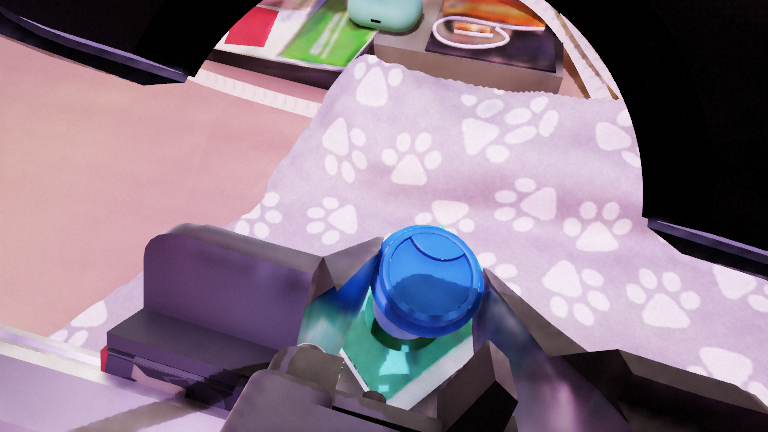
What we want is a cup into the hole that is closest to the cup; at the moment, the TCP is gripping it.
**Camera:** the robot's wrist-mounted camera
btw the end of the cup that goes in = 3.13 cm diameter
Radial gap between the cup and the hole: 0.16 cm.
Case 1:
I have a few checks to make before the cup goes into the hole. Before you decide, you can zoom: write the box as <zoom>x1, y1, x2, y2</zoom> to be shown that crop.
<zoom>320, 220, 490, 390</zoom>
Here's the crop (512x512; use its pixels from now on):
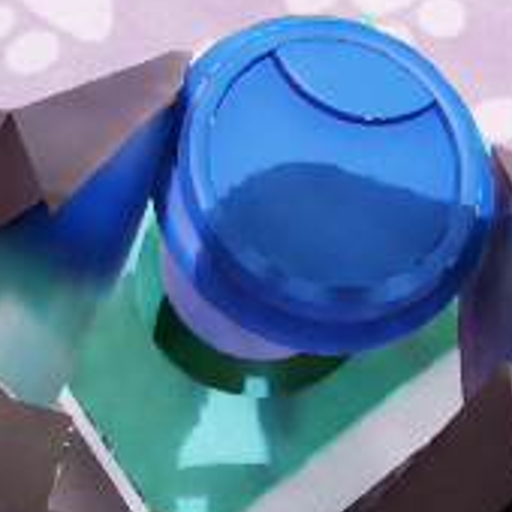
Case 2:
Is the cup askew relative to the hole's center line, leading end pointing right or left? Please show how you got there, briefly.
Leading end at (255, 261)
30 mm back along its center line: (305, 197)
If it were straight, that would be at (249, 162)
The difference has a component of 53.8 px right
At about 8.51 px/mm, that's 53.8 / 8.51 = 6.3 mm
Its top leans asin(6.3 / 30) = 12° that way, so its leading end points left
Answer: Left
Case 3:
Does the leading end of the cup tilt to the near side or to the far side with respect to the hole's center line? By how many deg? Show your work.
Leading end at (255, 261)
30 mm back along its center line: (305, 197)
If it were straight, that would be at (249, 162)
The difference has a component of 34.0 px to the near side
At about 7.74 px/mm, that's 34.0 / 7.74 = 4.4 mm
Its top leans asin(4.4 / 30) = 8° that way, so its leading end points to the far side
Answer: Far side, 8°
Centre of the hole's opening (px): (256, 273)
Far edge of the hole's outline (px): (249, 163)
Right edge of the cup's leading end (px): (350, 260)
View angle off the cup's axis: 18°
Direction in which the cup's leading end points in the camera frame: [-0.15, 0.44, 0.88]
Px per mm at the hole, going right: 7.1
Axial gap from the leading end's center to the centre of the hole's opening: 4.6 mm
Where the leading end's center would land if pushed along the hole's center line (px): (256, 273)
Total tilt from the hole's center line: 15°
